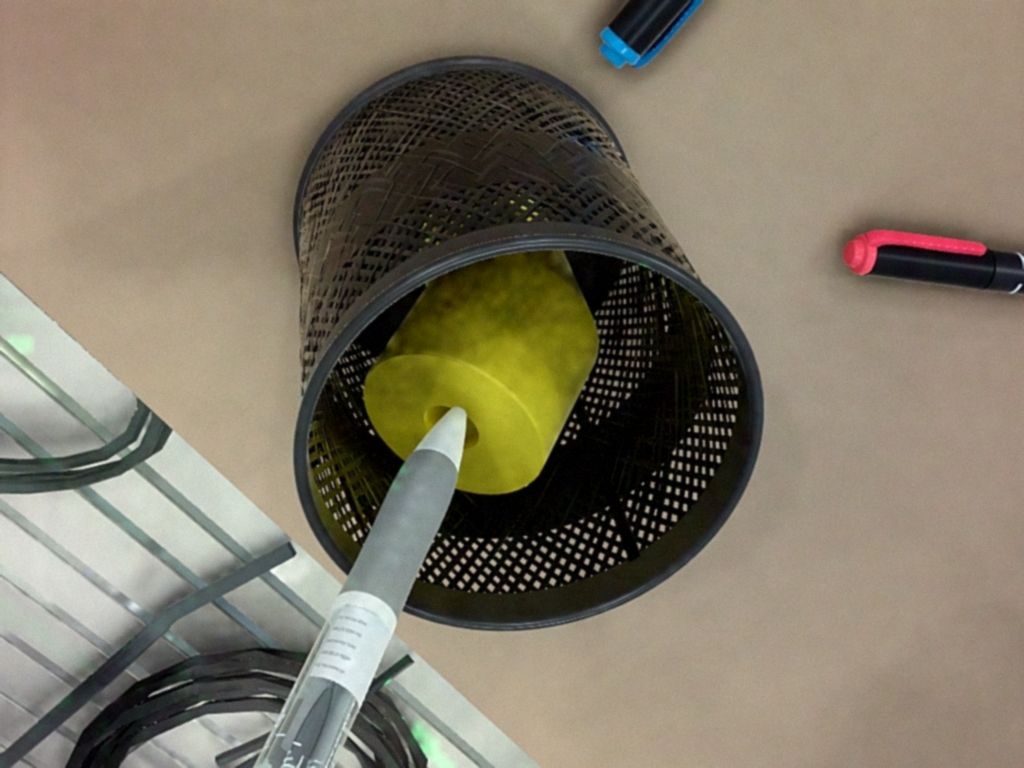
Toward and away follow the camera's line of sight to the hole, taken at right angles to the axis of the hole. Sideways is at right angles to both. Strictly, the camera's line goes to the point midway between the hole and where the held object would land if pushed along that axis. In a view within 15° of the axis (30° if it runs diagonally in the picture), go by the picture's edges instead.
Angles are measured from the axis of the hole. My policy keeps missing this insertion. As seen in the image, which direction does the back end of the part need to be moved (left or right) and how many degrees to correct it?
Left, 4 degrees
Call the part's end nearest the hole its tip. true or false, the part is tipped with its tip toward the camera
false
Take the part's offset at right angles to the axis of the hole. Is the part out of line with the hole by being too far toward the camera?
Yes
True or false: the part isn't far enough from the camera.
True
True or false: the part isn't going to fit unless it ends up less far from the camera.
False
